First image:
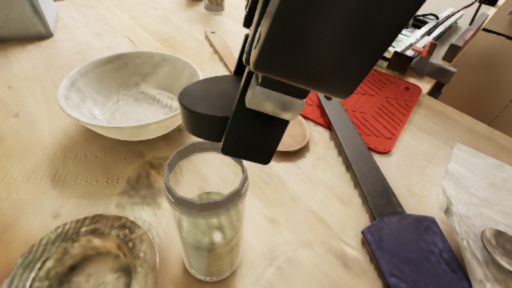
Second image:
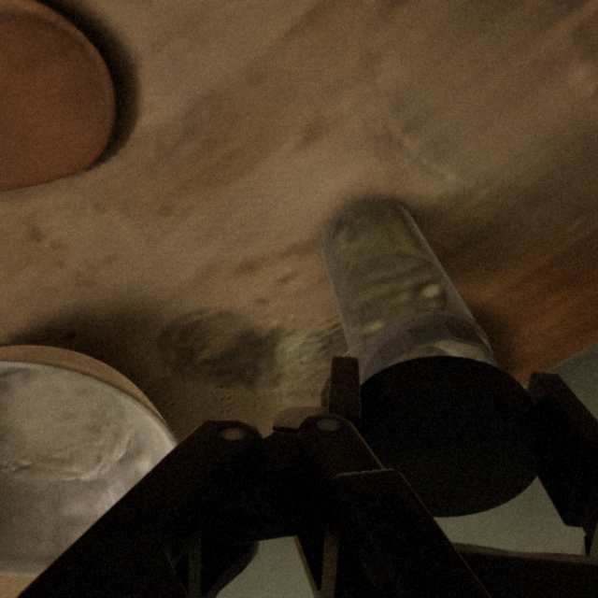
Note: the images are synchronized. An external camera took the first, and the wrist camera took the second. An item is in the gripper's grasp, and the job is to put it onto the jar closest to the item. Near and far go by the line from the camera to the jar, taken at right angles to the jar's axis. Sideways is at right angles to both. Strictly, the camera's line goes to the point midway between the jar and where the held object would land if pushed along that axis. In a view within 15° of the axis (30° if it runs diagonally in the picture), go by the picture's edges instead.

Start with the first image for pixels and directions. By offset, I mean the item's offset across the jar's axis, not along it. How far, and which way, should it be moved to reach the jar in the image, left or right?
14.9 mm left
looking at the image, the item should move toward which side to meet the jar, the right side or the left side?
the left side
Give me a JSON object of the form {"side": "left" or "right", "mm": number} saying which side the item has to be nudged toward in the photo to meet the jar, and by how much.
{"side": "left", "mm": 14.9}
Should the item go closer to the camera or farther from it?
Closer
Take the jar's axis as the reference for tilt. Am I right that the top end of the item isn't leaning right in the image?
Yes
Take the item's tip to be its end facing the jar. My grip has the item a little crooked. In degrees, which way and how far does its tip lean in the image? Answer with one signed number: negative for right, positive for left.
-3°
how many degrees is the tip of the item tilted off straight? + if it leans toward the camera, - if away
+13°
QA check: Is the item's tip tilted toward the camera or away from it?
The tip is tilted 13° toward the camera.
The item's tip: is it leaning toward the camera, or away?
toward
